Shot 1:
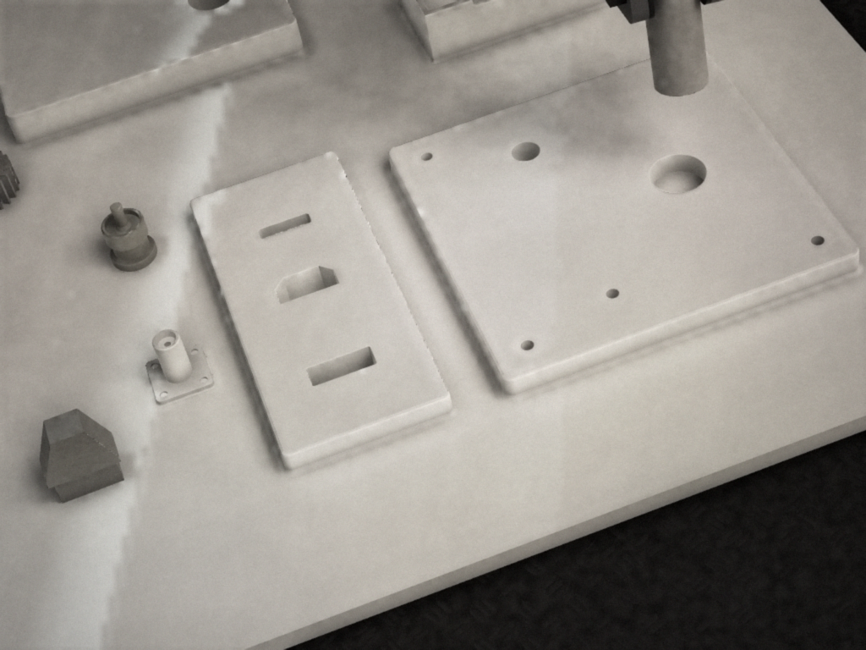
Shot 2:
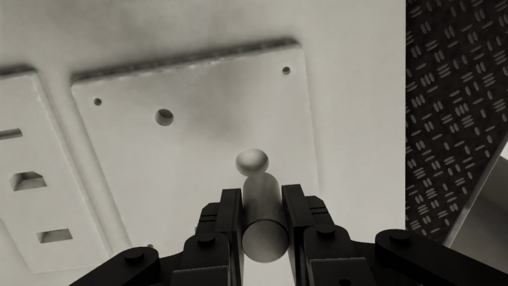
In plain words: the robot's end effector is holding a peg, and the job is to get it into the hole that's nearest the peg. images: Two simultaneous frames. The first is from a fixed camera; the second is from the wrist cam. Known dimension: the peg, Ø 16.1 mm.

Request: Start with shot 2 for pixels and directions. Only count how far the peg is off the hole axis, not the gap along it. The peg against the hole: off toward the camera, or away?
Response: toward the camera
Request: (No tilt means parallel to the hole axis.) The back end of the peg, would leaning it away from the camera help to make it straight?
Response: Yes
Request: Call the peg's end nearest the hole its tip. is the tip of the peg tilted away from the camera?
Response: yes
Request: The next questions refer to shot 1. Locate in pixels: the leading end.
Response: [681, 84]
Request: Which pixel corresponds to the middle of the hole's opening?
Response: [677, 173]
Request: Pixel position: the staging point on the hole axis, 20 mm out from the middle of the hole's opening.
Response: [674, 123]
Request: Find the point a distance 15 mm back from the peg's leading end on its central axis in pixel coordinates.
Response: [676, 38]
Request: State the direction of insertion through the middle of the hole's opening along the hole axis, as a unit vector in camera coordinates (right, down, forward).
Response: [0.15, 0.67, 0.72]
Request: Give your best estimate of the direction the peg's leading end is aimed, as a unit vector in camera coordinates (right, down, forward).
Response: [0.19, 0.82, 0.55]
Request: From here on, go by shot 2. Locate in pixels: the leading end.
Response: [261, 188]
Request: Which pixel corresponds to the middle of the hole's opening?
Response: [251, 162]
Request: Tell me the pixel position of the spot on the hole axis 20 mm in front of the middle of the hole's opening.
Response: [252, 184]
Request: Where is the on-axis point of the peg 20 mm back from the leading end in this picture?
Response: [262, 206]
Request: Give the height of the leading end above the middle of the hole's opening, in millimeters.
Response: 30.6
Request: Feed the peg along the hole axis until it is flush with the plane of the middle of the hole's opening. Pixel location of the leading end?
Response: [259, 155]
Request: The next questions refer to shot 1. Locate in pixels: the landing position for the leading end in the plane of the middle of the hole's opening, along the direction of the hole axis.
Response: [686, 161]
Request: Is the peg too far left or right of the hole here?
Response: right
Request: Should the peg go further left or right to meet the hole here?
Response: left
